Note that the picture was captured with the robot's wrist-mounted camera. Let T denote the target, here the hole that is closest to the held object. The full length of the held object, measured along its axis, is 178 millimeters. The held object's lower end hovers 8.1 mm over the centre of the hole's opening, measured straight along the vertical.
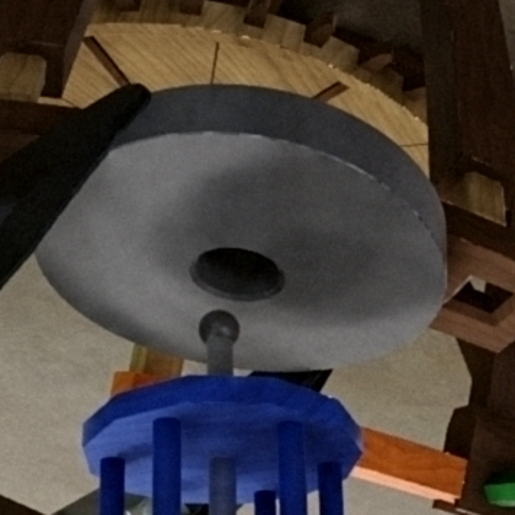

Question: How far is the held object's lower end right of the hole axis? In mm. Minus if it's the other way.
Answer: -2.5
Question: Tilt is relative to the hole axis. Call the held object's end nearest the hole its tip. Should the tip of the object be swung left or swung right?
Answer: It should be swung right.
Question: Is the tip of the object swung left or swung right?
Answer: It's swung left.
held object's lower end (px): [218, 312]
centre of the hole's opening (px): [237, 275]
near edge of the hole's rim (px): [241, 250]
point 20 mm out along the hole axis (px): [224, 360]
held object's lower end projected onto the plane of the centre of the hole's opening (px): [223, 280]
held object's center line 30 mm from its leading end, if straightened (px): [197, 449]
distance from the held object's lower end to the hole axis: 3.4 mm
